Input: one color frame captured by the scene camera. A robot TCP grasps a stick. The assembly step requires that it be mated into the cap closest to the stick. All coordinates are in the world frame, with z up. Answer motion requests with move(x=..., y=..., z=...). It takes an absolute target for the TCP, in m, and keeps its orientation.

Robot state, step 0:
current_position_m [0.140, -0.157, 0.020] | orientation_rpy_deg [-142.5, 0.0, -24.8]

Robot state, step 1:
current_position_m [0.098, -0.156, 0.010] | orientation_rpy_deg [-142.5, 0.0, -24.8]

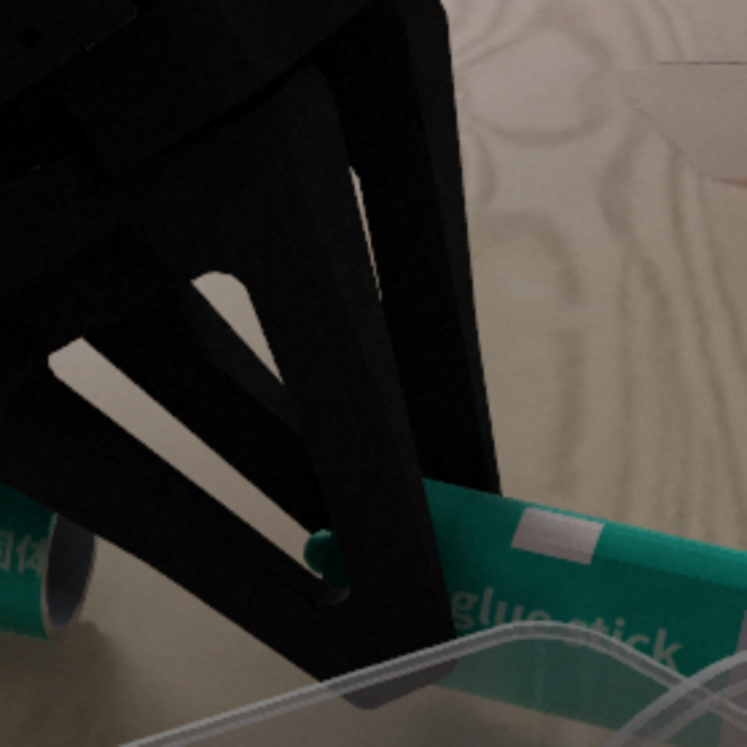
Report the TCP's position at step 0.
[0.140, -0.157, 0.020]

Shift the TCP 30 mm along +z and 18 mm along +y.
move(x=0.098, y=-0.138, z=0.040)
